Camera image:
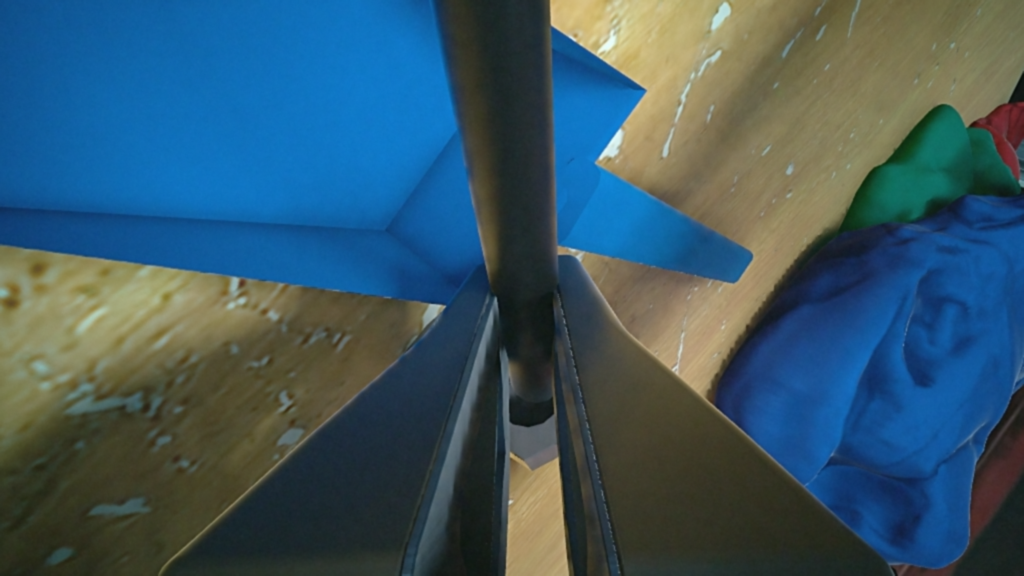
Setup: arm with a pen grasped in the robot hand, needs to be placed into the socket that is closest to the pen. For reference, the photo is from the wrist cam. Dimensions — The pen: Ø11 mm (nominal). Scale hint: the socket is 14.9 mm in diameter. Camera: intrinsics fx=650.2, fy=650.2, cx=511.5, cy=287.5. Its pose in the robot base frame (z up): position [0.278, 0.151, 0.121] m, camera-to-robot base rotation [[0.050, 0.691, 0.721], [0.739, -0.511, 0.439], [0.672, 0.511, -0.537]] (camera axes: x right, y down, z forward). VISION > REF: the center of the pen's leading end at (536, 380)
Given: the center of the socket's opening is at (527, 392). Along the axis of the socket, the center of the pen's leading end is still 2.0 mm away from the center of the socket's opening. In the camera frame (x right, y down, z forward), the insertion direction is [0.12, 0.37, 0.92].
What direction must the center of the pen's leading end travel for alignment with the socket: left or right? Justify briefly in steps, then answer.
Leading end at (536, 380), socket at (527, 392)
Gap along the axis ≈ 2.0 mm
Pushed straight in, it lands at (537, 382)
Its miss has a component of 9.9 px right
Scale that way ≈ 4.6 px/mm
Offset = 9.9 / 4.6 = 2.2 mm
Answer: Left

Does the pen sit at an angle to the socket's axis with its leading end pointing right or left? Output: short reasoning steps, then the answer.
Leading end at (536, 380)
50 mm back along its center line: (521, 253)
If it were straight, that would be at (507, 295)
The difference has a component of 13.8 px right
At about 6.83 px/mm, that's 13.8 / 6.83 = 2.0 mm
Its rear end leans asin(2.0 / 50) = 2° that way, so its leading end points left
Answer: Left

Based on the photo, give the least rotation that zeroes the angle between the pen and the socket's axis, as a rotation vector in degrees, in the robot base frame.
[0, 4, 7]

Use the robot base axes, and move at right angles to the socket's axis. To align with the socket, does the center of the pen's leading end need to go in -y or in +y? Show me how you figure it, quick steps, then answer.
Move right ≈ -2.1 mm, along [-0.06, 0.71, 0.70]
Move down in the image ≈ 2.2 mm, along [0.37, -0.64, 0.68]
y: -2.1 × 0.71 + 2.2 × -0.64 = -2.9 mm
Answer: -y

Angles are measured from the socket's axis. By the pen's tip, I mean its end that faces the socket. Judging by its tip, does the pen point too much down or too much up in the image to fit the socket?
down

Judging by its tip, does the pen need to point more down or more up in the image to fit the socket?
up

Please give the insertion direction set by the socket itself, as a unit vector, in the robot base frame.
[0.93, 0.30, -0.22]
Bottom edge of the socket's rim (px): (527, 427)
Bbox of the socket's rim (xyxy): [494, 359, 561, 426]
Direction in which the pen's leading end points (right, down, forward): [0.08, 0.50, 0.86]
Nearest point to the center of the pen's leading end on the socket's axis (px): (526, 390)
